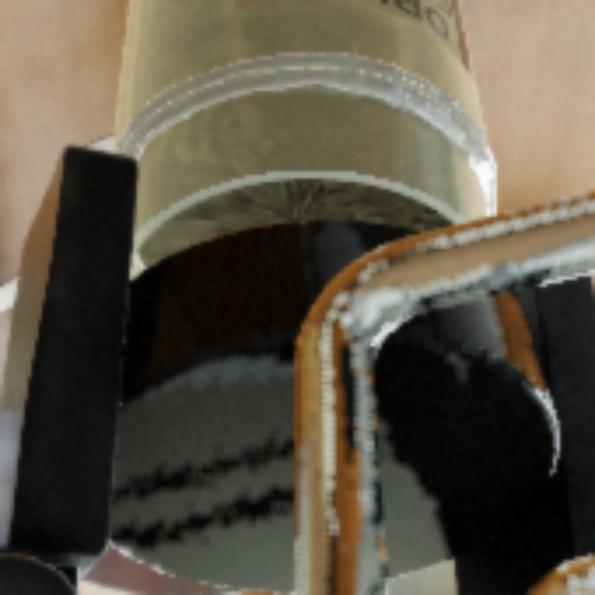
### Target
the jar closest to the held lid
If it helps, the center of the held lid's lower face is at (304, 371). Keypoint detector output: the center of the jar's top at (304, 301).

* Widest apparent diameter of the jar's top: 390 px
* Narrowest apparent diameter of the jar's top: 237 px
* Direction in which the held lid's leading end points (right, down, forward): [-0.05, -0.69, 0.73]
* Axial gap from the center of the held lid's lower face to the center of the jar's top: 8 mm
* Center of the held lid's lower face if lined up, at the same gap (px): (306, 369)
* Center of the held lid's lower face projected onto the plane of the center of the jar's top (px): (301, 303)
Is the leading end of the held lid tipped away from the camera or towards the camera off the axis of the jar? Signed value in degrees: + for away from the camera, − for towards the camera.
1
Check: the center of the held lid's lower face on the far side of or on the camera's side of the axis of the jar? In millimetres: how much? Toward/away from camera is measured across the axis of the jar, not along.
0 mm
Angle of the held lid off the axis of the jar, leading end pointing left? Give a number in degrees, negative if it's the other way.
4
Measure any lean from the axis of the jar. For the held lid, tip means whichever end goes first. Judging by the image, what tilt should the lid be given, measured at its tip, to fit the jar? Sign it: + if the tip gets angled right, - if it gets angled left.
4°
